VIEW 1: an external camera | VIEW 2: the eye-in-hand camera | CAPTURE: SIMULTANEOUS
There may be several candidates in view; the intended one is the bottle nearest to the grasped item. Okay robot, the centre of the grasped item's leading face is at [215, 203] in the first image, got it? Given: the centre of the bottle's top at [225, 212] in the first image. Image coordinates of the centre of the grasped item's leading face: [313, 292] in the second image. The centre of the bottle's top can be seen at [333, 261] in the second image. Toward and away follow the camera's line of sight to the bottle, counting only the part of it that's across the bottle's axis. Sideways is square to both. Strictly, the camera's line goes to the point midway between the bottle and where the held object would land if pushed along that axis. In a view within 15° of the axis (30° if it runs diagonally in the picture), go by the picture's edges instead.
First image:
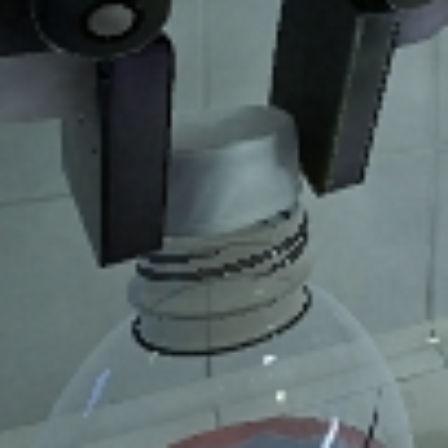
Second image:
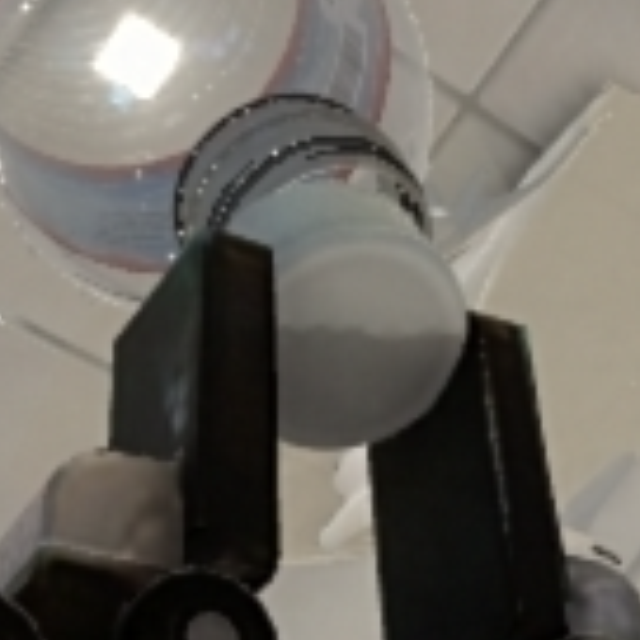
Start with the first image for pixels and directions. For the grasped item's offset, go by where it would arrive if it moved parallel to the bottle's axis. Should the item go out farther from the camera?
Yes

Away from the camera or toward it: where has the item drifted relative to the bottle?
Toward it

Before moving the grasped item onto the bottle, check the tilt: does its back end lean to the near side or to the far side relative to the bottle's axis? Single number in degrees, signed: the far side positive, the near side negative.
0
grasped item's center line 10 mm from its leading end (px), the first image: [209, 143]
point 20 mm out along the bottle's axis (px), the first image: [224, 94]
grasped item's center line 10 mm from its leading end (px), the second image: [342, 334]
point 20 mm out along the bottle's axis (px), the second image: [407, 351]
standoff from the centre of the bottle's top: 3.0 mm
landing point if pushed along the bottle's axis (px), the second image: [304, 279]
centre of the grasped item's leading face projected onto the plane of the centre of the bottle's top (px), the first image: [215, 221]
